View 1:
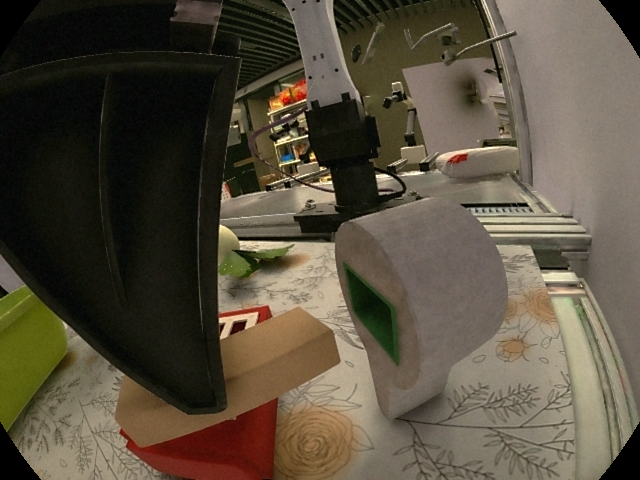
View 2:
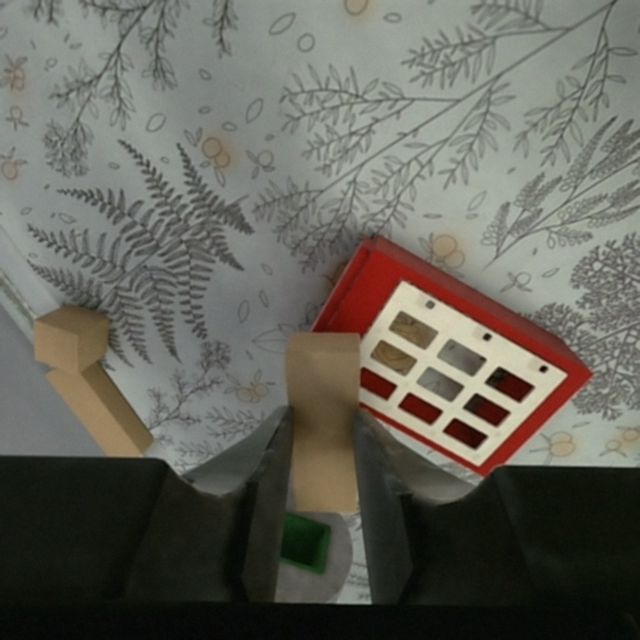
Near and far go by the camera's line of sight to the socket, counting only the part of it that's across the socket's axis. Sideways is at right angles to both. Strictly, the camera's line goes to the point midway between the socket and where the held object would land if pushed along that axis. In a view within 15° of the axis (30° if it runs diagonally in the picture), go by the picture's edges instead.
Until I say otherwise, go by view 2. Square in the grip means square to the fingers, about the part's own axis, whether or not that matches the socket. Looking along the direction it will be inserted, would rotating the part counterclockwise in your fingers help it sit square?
Yes
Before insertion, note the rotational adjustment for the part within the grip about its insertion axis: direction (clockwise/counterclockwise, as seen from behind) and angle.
Counterclockwise, 4°
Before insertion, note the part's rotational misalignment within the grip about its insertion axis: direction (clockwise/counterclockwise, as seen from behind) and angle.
Clockwise, 4°
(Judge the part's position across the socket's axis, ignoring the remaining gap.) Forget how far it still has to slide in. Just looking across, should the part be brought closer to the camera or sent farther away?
closer
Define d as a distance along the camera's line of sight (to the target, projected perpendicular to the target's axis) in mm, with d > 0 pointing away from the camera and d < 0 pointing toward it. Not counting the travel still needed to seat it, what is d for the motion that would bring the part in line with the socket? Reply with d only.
-11.4
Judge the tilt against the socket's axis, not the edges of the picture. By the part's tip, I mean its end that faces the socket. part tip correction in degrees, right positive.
-15
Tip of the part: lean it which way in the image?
Left
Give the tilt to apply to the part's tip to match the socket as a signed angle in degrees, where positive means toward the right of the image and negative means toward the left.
-15°
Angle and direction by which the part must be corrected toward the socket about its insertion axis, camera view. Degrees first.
5° clockwise
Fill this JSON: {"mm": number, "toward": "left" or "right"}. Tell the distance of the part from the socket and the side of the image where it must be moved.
{"mm": 10.6, "toward": "left"}
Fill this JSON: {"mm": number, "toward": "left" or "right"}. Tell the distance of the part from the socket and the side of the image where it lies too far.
{"mm": 10.6, "toward": "right"}
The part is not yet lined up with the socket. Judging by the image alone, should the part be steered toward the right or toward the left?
Toward the left
